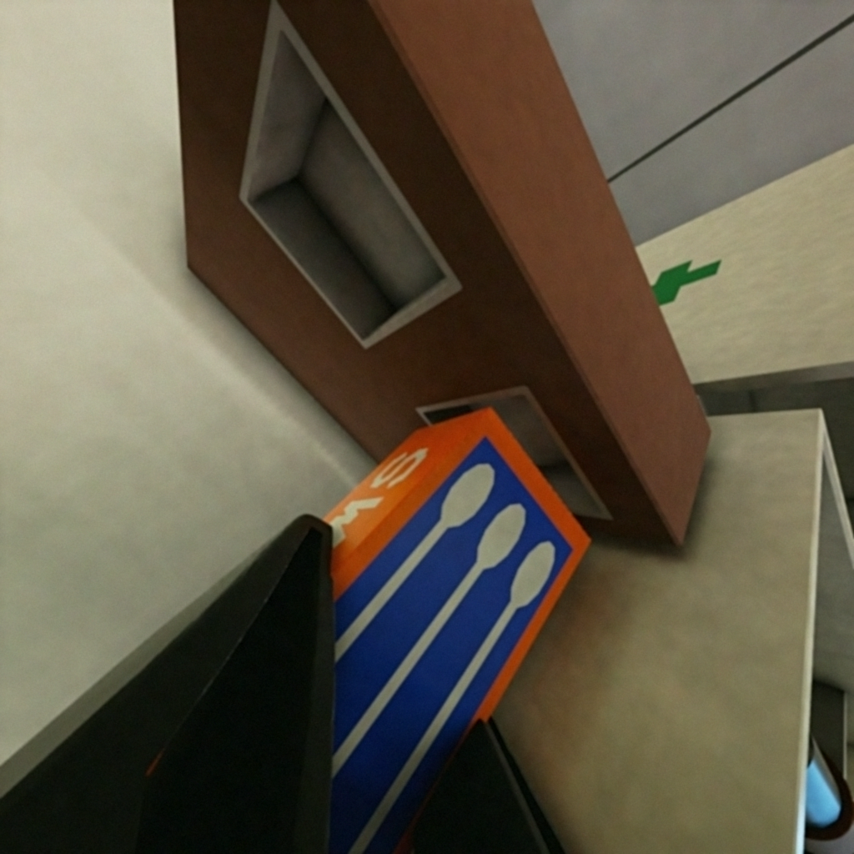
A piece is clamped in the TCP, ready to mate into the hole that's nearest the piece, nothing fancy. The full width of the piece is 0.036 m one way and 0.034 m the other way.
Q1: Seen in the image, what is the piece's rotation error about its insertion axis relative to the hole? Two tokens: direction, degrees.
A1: anticlockwise 9
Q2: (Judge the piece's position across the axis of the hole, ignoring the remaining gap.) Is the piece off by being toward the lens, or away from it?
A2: Toward the lens, 3 mm.
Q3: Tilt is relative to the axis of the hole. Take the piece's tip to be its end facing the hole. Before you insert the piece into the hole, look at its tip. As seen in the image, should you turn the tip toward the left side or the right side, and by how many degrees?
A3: The left side, 6 degrees
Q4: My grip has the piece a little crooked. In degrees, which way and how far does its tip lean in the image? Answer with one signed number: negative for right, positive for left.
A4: -6°
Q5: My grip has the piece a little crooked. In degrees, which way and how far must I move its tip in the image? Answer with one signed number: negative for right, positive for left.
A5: 6°
